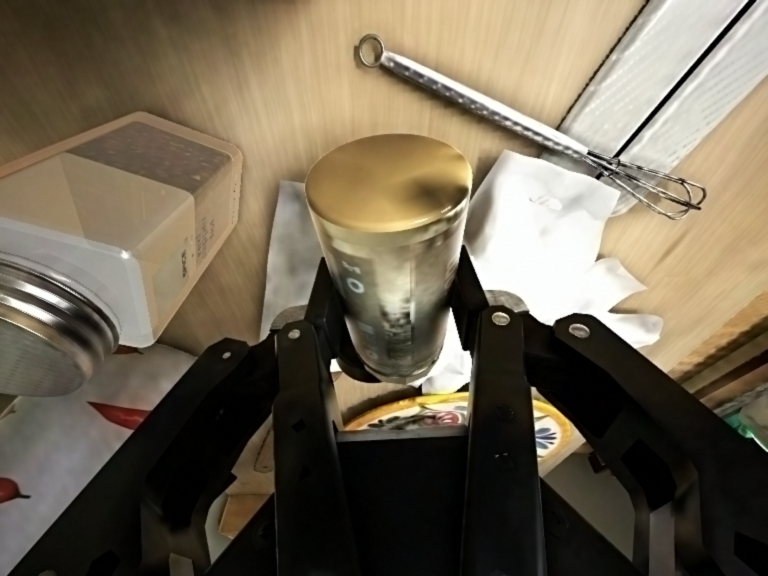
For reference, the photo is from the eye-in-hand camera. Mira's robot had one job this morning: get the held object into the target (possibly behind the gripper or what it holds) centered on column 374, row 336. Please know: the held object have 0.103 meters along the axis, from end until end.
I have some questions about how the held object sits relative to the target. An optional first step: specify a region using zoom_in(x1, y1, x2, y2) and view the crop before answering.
zoom_in(230, 110, 650, 530)
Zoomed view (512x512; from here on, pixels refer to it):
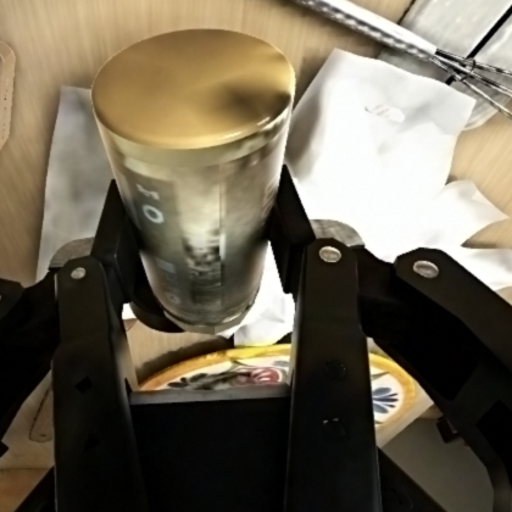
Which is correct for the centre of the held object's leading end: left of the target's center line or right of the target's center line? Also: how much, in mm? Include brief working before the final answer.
Leading end at (206, 286), target at (175, 275)
Gap along the axis ≈ 10.7 mm
Pushed straight in, it lands at (205, 301)
Its miss has a component of 30.0 px right
Scale that way ≈ 2.05 px/mm
Offset = 30.0 / 2.05 = 14.6 mm
Answer: right, 14.6 mm
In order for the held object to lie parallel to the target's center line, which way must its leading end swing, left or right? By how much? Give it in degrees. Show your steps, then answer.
Leading end at (206, 286)
50 mm back along its center line: (201, 217)
If it were straight, that would be at (209, 195)
The difference has a component of 9.3 px left
At about 2.82 px/mm, that's 9.3 / 2.82 = 3.3 mm
Its rear end leans asin(3.3 / 50) = 4° that way, so its leading end points right
Answer: left, 4 degrees
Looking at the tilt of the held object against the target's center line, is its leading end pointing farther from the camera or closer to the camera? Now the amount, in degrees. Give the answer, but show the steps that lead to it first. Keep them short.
Leading end at (206, 286)
50 mm back along its center line: (201, 217)
If it were straight, that would be at (209, 195)
The difference has a component of 18.7 px closer to the camera
At about 1.69 px/mm, that's 18.7 / 1.69 = 11.1 mm
Its rear end leans asin(11.1 / 50) = 13° that way, so its leading end points farther from the camera
Answer: farther, 13 degrees
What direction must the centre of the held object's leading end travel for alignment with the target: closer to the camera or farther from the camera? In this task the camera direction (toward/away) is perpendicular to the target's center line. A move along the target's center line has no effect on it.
farther
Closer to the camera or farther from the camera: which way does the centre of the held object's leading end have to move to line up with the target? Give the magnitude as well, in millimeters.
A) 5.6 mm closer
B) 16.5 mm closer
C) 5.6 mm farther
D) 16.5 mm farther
D
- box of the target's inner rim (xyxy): [129, 244, 220, 312]
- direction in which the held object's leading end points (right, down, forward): [0.08, 0.62, 0.78]
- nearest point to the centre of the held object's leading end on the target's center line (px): (174, 260)
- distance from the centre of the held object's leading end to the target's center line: 22.1 mm
